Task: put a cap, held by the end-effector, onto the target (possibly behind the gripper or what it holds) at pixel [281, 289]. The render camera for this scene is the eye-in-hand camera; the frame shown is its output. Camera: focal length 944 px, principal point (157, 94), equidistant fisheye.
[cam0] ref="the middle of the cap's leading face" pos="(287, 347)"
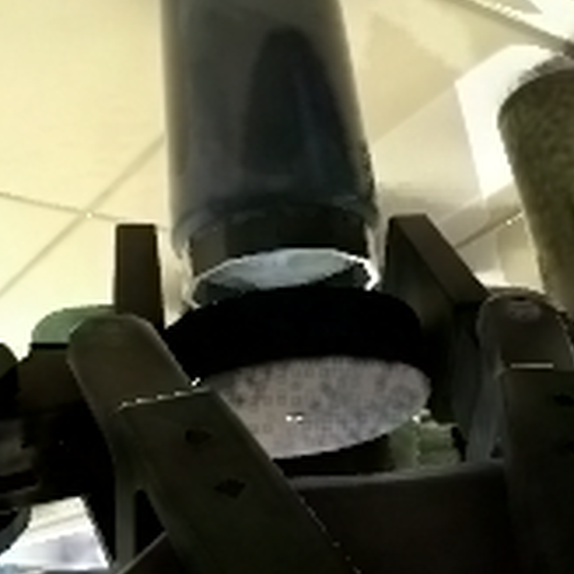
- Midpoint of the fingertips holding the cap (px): (270, 269)
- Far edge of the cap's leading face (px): (292, 395)
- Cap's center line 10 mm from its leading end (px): (293, 403)
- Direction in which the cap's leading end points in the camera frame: [-0.03, -0.77, 0.64]
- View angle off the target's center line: 69°
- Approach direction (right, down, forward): [-0.04, -0.83, 0.55]
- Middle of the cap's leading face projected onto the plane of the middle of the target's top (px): (275, 238)
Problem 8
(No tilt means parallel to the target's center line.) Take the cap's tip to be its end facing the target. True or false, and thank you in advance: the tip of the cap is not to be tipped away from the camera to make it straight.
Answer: True
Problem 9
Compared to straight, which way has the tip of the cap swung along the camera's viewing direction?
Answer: Away from the camera
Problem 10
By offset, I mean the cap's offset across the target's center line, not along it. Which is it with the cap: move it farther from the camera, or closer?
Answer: Move it farther from the camera, 24 mm.
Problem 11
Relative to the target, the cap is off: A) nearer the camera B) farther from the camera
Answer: A
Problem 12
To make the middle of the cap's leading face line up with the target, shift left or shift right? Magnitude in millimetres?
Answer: 0 mm
